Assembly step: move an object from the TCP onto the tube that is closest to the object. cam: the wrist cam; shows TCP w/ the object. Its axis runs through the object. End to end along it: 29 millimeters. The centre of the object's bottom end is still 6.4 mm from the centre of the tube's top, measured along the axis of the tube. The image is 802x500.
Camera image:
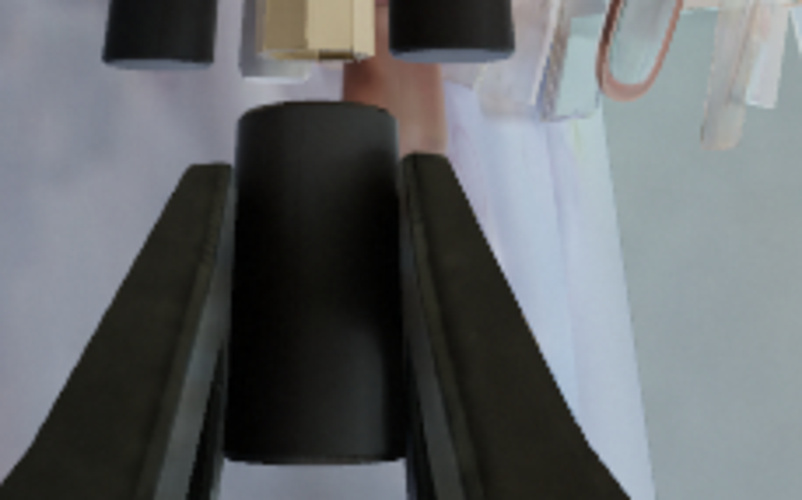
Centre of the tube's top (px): (314, 56)
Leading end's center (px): (317, 116)
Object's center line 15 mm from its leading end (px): (316, 275)
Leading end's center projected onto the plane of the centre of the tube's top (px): (318, 56)

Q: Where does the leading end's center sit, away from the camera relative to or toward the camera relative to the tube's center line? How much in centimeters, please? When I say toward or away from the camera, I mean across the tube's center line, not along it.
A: Hard to tell from this view: somewhere between 0.30 cm toward and 1.10 cm away. A closer look or another angle would help.

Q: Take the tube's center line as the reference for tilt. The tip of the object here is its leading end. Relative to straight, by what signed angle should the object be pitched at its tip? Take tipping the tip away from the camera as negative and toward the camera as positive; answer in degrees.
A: +7.9°

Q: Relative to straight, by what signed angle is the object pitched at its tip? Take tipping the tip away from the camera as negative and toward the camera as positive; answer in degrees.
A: -7.9°

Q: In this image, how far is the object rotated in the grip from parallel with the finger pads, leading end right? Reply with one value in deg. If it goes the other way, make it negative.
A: 0.0
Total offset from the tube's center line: 0.05 cm
